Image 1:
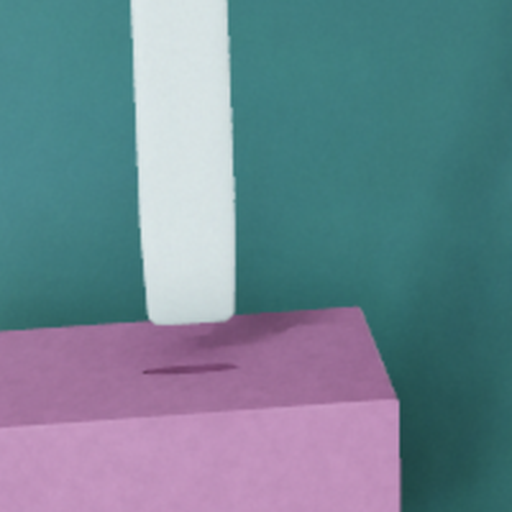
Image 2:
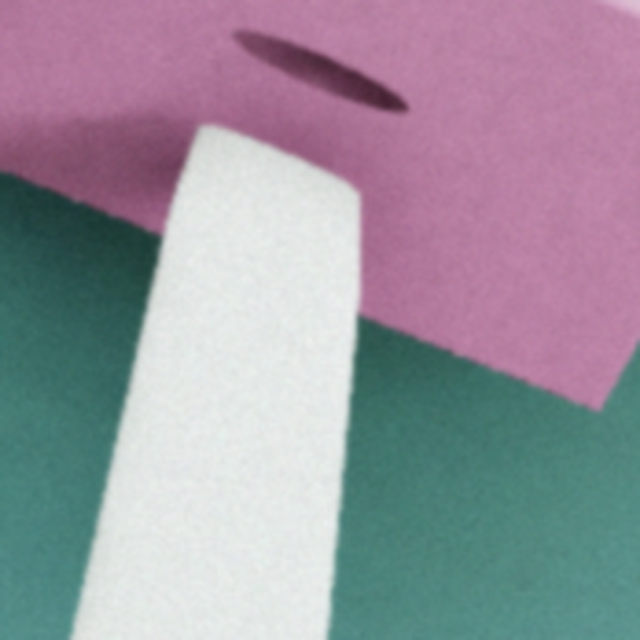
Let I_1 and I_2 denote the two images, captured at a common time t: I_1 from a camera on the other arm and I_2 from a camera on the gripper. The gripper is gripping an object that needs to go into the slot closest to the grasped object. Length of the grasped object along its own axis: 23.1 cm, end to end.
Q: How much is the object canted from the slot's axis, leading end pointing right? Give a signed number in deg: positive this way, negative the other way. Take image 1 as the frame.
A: 0

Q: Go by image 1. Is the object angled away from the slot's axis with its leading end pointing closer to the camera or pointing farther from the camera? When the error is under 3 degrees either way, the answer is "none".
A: none

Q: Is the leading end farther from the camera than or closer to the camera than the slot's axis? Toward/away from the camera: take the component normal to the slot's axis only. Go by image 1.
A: Farther

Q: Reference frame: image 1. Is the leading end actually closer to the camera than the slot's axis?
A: No
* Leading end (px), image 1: [191, 322]
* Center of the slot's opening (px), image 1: [190, 369]
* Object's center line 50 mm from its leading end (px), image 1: [181, 77]
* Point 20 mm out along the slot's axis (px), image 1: [185, 272]
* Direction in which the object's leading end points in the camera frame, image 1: [0.04, 0.95, 0.30]
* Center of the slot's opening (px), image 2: [320, 71]
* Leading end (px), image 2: [280, 154]
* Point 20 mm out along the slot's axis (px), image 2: [308, 161]
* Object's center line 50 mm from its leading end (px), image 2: [240, 419]
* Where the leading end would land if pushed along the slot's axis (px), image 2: [284, 125]
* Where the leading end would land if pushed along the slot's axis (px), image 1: [193, 353]
